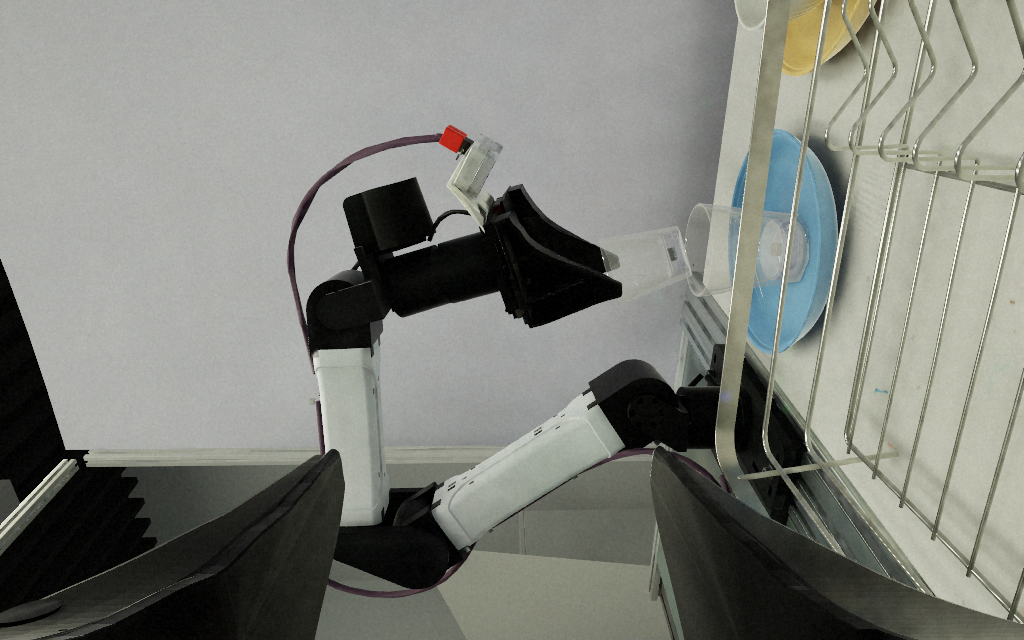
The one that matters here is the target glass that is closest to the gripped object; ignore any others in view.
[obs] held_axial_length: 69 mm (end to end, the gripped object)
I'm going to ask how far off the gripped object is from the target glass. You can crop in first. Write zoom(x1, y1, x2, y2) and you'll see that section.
zoom(560, 170, 740, 350)
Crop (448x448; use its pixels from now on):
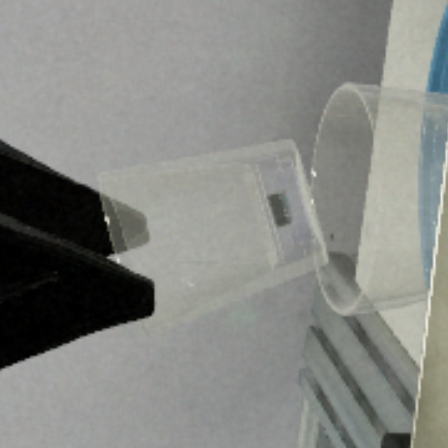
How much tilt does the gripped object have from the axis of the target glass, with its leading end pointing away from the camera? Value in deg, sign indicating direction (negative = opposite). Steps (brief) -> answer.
If it were straight, the gripped object would be seen about 74° from end-on
It's seen about 88° from end-on
Its tail end leans 88 - 74 = 14° away from the camera, so its leading end points towards the camera
Answer: -14
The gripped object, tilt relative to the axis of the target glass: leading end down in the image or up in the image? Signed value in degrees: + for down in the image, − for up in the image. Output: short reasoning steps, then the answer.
Leading end at (310, 200)
50 mm back along its center line: (172, 241)
If it were straight, that would be at (170, 202)
The difference has a component of 39.1 px down in the image
At about 2.81 px/mm, that's 39.1 / 2.81 = 13.9 mm
Its tail end leans asin(13.9 / 50) = 16° that way, so its leading end points up in the image
Answer: -16
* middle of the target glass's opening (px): (342, 199)
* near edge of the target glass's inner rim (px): (378, 199)
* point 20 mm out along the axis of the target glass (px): (286, 200)
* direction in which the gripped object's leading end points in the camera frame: [0.93, -0.27, -0.24]
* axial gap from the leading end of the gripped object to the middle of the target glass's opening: 11.2 mm
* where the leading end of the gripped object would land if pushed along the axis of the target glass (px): (342, 200)
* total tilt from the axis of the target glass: 21°
